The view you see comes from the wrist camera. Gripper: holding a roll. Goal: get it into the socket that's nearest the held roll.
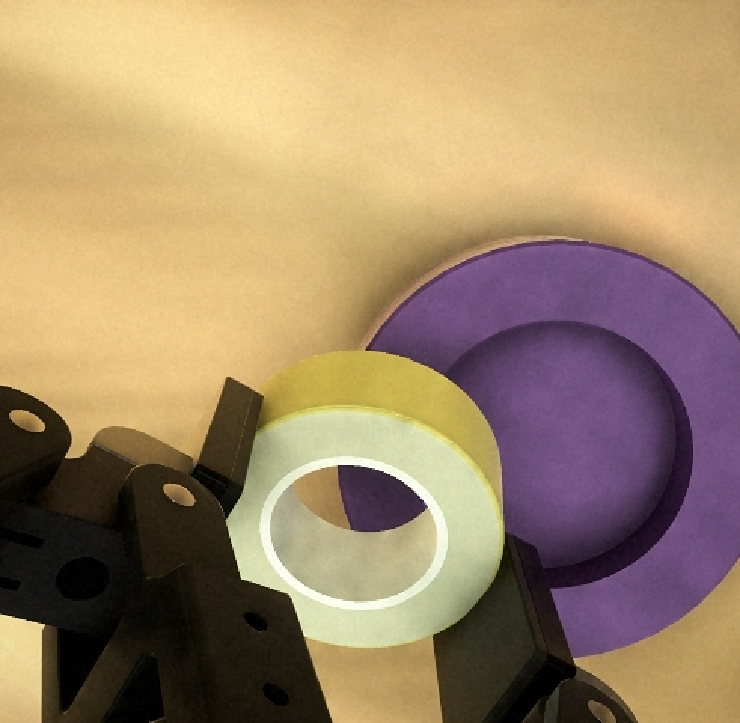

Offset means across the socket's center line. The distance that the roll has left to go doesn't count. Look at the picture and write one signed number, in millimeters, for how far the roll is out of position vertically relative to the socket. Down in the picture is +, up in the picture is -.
-2.7 mm
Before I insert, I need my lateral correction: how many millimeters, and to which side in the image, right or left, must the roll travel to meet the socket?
34.7 mm, right
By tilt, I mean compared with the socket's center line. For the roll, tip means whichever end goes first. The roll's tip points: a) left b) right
b
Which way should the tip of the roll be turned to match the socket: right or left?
Left
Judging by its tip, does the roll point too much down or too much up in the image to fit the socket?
up
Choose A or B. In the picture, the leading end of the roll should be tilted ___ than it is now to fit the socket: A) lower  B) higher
A
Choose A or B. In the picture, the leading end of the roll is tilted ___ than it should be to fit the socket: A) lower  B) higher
B
